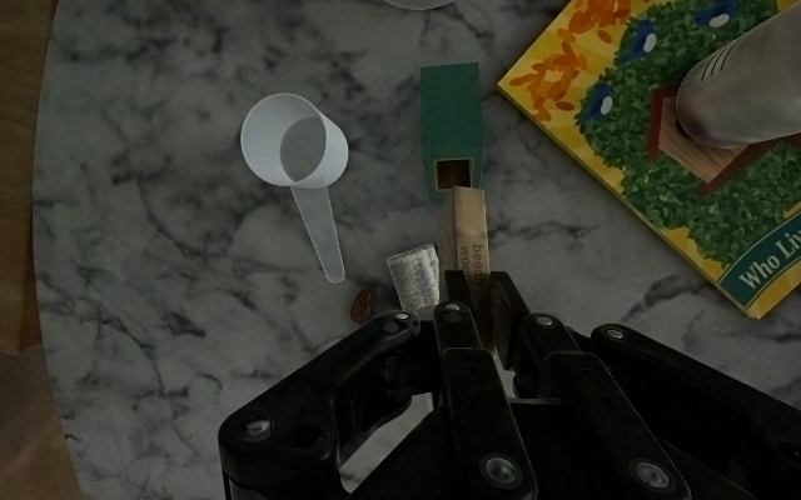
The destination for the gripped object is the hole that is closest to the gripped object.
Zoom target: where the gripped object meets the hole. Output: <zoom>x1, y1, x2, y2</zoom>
<zoom>340, 100, 550, 310</zoom>
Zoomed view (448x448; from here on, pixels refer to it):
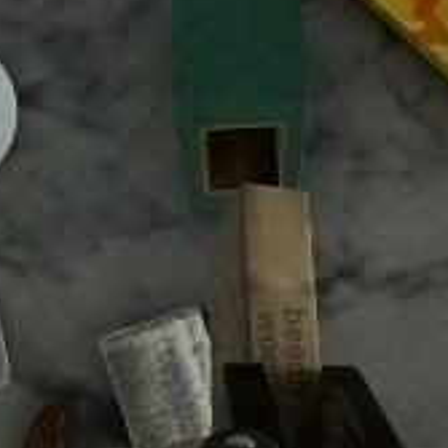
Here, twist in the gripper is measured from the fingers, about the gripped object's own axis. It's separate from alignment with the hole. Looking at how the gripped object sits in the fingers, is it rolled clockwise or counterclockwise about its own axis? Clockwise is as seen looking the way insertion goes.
Clockwise
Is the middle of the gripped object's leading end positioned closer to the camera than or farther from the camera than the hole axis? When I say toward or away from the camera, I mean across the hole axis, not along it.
Closer
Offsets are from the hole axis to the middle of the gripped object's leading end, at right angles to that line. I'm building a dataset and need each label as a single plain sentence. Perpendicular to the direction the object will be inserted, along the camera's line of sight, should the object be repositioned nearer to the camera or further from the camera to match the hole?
It should be repositioned further from the camera.
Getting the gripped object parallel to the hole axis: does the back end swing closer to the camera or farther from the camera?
Farther
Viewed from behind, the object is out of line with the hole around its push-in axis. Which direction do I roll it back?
Counterclockwise
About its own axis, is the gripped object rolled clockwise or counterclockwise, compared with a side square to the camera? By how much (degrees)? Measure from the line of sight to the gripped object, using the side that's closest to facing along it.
Clockwise, 20.4°
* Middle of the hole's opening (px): (242, 160)
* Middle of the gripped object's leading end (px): (255, 216)
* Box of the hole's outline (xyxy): [201, 125, 281, 191]
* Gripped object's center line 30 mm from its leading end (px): (261, 342)
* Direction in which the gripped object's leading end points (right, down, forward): [0.02, -0.91, 0.42]
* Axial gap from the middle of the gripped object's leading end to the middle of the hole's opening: 16 mm
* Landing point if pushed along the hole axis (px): (252, 150)
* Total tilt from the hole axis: 4.5°
